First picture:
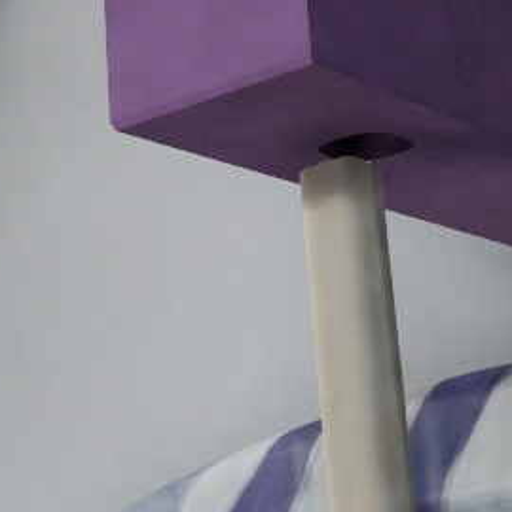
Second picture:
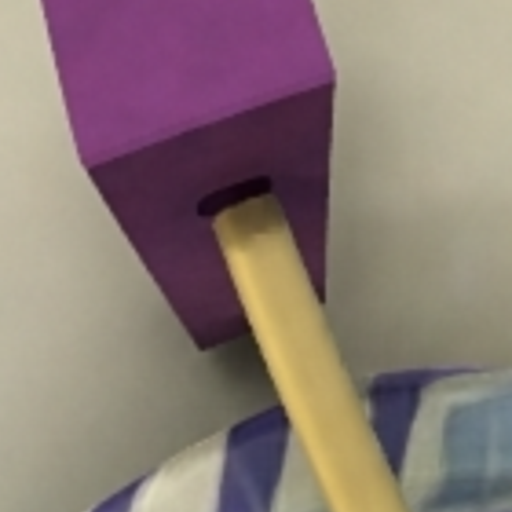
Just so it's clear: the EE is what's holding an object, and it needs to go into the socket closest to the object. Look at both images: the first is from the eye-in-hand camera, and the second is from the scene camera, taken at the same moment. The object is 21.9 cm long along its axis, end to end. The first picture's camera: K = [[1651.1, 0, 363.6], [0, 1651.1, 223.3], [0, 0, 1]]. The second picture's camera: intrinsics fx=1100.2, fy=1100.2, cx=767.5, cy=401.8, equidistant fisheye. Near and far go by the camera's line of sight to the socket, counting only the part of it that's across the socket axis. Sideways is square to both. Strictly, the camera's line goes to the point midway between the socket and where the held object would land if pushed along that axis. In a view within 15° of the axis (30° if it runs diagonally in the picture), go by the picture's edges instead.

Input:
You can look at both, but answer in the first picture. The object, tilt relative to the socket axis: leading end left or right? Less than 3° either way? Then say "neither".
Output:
neither
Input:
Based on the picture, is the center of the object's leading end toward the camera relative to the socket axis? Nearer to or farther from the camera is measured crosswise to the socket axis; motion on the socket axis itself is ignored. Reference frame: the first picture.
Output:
Yes
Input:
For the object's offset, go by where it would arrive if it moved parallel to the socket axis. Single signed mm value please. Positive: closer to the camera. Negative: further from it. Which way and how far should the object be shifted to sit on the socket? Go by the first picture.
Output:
-3.3
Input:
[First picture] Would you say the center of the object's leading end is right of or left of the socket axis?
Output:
Left
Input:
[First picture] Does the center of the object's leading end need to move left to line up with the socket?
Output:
No
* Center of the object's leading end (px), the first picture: (339, 168)
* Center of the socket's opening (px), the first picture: (365, 147)
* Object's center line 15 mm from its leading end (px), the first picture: (360, 380)
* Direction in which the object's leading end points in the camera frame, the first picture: [-0.10, -0.95, 0.30]
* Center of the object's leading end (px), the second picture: (244, 210)
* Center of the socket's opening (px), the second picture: (234, 197)
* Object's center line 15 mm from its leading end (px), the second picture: (321, 402)
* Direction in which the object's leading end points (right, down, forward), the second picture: [-0.42, -0.91, -0.04]
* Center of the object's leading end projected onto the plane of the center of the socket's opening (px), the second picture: (234, 180)
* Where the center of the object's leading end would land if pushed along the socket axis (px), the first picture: (337, 135)
